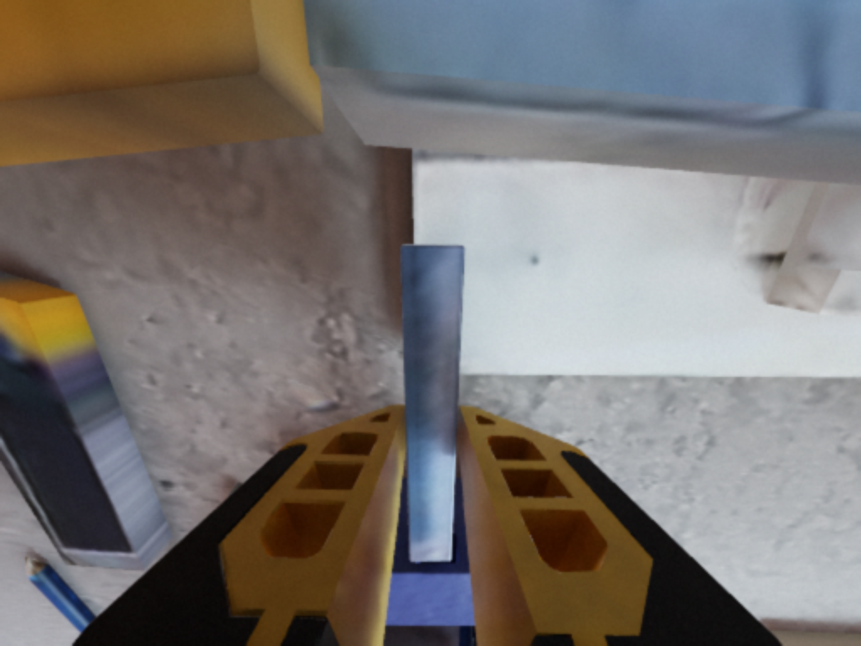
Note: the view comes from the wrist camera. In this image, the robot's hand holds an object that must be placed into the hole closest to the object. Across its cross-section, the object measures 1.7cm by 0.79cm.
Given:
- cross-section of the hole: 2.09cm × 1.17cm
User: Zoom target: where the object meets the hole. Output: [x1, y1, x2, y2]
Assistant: [300, 376, 570, 646]
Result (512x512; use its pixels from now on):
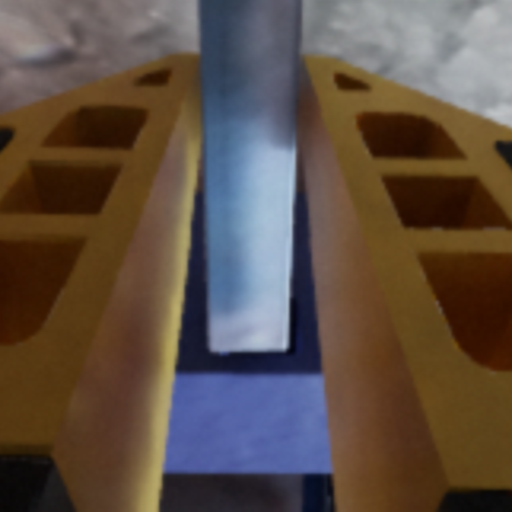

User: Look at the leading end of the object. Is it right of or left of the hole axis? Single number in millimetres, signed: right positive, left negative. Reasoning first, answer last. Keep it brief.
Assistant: Leading end at (247, 331), hole at (256, 324)
Gap along the axis ≈ 11.0 mm
Pushed straight in, it lands at (247, 364)
Its miss has a component of 9.0 px left
Scale that way ≈ 4.26 px/mm
Offset = 9.0 / 4.26 = 2.1 mm
Answer: -2.1

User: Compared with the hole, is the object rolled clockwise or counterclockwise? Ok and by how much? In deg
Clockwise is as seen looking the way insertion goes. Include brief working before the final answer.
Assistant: Across its leading end, its midline runs from (209, 332) to (286, 330)
Matched to the hole, that would run from (209, 331) to (286, 332)
So it's rolled about 1° counterclockwise
Answer: counterclockwise, 1 deg

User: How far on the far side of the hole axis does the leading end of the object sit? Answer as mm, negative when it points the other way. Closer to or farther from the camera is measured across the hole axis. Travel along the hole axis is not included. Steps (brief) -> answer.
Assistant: Leading end at (247, 331), hole at (256, 324)
Gap along the axis ≈ 11.0 mm
Pushed straight in, it lands at (247, 364)
Its miss has a component of 39.8 px towards the camera
Scale that way ≈ 5.02 px/mm
Offset = 39.8 / 5.02 = 7.9 mm
Answer: -7.9

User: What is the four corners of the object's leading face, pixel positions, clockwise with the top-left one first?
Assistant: (210, 312), (284, 311), (288, 352), (207, 353)

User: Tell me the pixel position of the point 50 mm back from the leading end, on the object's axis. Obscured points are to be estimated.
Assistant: (248, 150)

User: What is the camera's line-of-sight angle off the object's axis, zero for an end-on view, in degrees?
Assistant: 31 deg

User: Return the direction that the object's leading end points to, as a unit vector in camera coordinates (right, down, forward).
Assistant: [0.00, 0.95, 0.31]

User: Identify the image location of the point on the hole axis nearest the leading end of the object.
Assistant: (257, 292)
